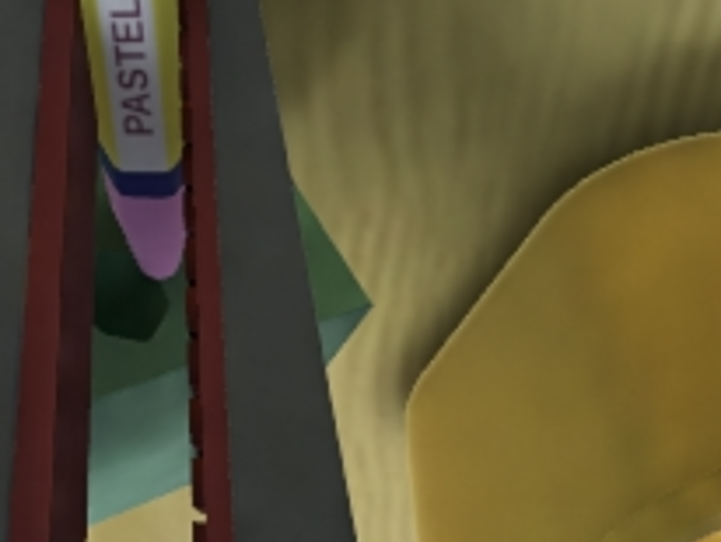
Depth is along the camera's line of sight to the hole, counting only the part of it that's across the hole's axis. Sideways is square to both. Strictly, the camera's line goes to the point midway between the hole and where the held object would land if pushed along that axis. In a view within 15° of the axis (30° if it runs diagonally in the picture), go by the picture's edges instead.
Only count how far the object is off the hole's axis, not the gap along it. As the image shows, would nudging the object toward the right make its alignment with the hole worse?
Yes
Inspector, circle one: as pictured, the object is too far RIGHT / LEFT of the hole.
Right
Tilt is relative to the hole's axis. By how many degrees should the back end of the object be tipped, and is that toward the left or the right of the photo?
20°, toward the right.
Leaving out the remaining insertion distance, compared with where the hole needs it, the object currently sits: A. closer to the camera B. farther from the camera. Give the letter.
B
